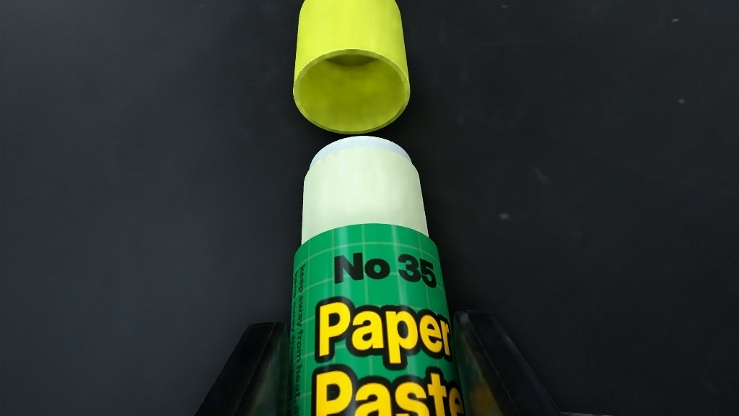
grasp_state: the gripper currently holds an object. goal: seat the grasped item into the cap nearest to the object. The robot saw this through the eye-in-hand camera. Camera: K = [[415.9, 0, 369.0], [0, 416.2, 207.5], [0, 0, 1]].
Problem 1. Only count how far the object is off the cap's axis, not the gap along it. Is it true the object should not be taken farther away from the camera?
Yes
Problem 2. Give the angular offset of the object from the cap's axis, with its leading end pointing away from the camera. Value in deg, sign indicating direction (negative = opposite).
5.2
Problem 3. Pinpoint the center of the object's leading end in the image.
[361, 170]
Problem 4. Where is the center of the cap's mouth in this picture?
[352, 97]
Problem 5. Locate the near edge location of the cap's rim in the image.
[350, 53]
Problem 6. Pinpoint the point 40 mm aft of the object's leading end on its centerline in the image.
[370, 335]
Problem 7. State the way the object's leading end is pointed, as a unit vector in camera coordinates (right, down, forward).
[-0.06, -0.82, 0.57]
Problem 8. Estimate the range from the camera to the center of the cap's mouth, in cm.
11.3 cm
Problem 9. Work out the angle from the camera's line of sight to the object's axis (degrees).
50.1°
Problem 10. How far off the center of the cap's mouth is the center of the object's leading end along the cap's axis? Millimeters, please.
21.6 mm
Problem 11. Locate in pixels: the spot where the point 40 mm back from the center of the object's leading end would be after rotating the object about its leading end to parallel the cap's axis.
[366, 340]
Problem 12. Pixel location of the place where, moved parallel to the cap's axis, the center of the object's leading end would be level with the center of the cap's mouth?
[358, 103]
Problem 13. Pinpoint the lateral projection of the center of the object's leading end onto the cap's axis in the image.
[353, 164]
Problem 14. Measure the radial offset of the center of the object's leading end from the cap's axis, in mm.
3.1 mm
